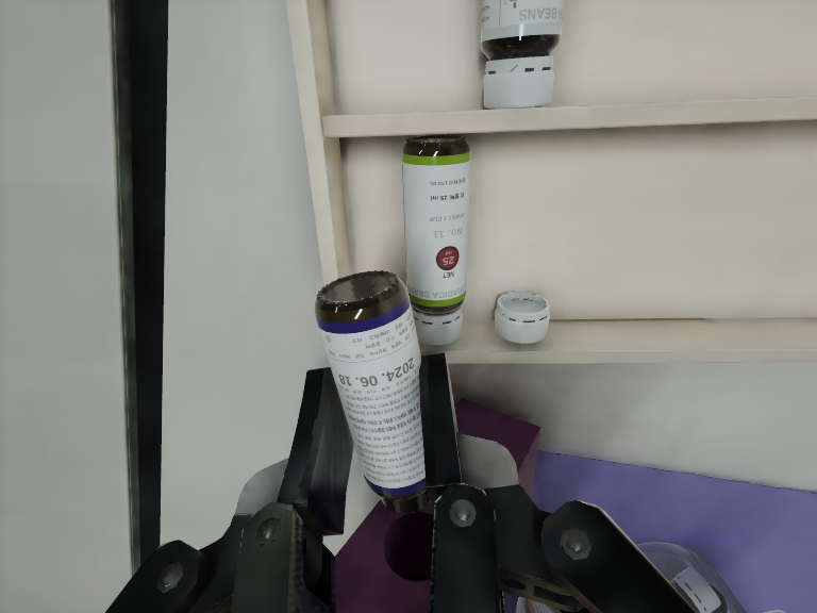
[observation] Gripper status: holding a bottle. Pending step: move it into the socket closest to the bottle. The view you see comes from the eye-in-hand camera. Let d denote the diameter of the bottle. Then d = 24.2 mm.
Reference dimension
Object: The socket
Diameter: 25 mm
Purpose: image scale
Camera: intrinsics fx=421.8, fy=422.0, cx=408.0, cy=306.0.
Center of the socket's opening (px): (418, 544)
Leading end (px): (408, 488)
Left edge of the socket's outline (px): (383, 546)
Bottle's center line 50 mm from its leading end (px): (374, 354)
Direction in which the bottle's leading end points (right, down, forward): [0.18, 0.89, 0.41]

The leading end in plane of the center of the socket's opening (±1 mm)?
No
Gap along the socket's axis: 30.3 mm
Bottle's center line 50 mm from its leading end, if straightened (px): (400, 357)
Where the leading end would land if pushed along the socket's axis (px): (412, 547)

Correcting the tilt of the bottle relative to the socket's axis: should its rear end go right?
Yes

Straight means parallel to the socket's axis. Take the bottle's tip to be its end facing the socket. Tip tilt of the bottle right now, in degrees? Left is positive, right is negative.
-8°

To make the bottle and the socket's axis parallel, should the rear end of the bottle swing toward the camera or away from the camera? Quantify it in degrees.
Toward, 4°
